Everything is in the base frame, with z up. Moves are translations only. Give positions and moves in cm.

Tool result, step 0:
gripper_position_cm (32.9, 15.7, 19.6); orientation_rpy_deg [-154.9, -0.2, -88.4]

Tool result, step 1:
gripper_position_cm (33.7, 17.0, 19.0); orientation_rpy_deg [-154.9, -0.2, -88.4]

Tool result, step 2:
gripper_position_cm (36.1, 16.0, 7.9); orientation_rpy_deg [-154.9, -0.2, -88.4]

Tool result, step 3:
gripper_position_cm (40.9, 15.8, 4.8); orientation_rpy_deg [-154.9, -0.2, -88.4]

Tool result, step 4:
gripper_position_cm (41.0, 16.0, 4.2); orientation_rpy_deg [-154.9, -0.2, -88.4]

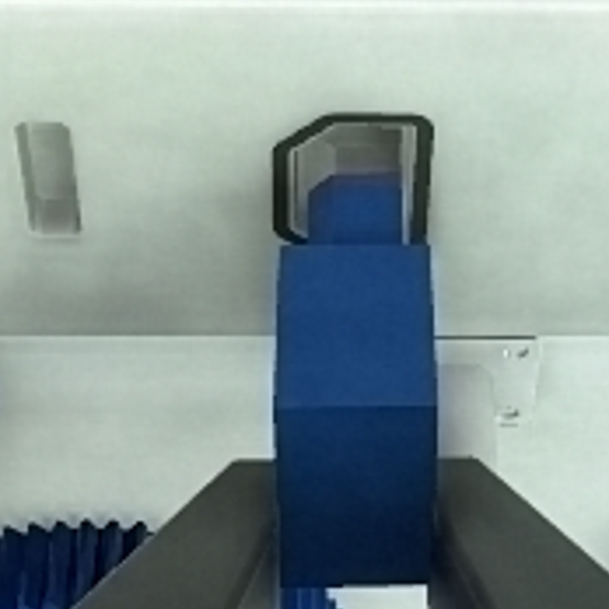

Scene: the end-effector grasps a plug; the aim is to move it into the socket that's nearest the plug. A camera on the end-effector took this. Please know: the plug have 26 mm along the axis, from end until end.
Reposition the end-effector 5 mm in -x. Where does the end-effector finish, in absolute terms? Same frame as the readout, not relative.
(40.5, 16.0, 4.2)
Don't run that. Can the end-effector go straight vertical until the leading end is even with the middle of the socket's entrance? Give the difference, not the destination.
(0.0, 0.0, -0.6)
